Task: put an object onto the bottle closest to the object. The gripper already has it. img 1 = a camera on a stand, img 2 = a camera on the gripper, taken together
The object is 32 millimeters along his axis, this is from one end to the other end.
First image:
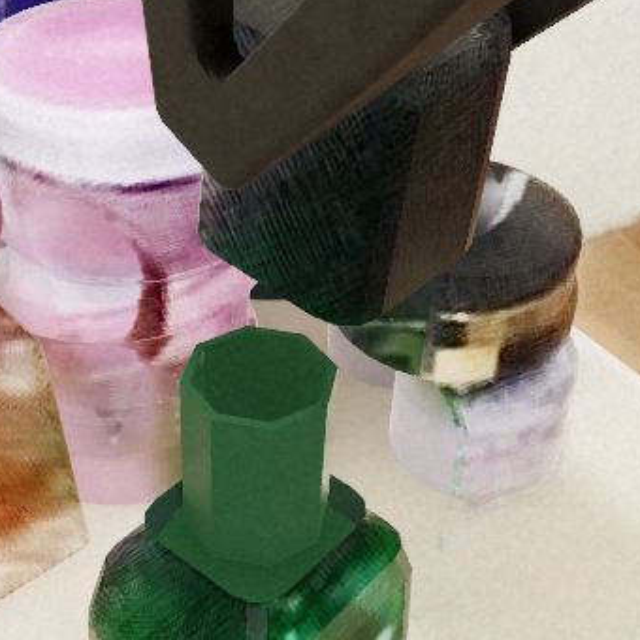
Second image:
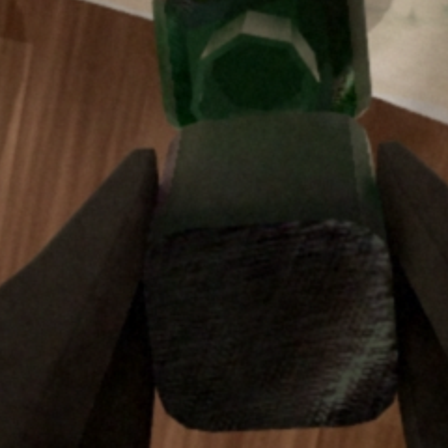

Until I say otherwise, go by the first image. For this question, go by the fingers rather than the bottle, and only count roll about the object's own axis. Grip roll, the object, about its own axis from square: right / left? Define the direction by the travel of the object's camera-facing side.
right
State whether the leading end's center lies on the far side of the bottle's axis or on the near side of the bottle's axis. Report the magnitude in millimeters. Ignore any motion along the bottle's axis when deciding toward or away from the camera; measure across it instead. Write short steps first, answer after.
The first image: leading end at [336, 233], bottle at [259, 374]
The second image: leading end at [273, 207], bottle at [254, 97]
Let g be the gap along the axis, d the offset away from the first image's camera, and s the offset to the right in the first image
s ≈ 9.7 mm
In the first image it looks 18.7 mm out along the axis: 0.76 g + 0.65 d - 0.02 s = 18.7
In the second image it looks 15.8 mm out along the axis: 0.24 g - 0.76 d + 0.6 s = 15.8
Solving: g = 28.4 mm, d = -4.2 mm
Answer: 4.2 mm to the near side
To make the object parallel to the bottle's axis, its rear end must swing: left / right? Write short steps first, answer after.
Leading end at [336, 233]
10 mm back along its center line: [345, 170]
If it were straight, that would be at [340, 168]
The difference has a component of 4.7 px right
At about 7.91 px/mm, that's 4.7 / 7.91 = 0.6 mm
Its rear end leans asin(0.6 / 10) = 3° that way, so its leading end points left
Answer: left
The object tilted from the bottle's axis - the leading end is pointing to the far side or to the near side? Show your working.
Leading end at [336, 233]
10 mm back along its center line: [345, 170]
If it were straight, that would be at [340, 168]
The difference has a component of 2.1 px to the near side
At about 4.03 px/mm, that's 2.1 / 4.03 = 0.5 mm
Its rear end leans asin(0.5 / 10) = 3° that way, so its leading end points to the far side
Answer: far side
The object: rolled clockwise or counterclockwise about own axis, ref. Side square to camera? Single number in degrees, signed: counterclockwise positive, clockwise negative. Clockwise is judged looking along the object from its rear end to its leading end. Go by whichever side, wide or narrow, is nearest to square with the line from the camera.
-34
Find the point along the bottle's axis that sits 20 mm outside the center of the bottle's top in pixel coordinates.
[262, 265]
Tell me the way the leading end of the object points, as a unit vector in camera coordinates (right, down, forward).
[-0.11, 0.76, 0.64]
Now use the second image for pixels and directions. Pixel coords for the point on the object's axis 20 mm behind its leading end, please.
[271, 275]
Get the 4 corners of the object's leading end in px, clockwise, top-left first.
[162, 123], [368, 108], [380, 289], [183, 300]
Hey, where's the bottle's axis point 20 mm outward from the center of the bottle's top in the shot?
[250, 126]
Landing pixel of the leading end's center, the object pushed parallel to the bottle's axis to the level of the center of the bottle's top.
[275, 150]
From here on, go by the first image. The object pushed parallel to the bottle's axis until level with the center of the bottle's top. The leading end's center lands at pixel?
[324, 396]
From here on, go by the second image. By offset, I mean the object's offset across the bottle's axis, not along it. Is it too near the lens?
No
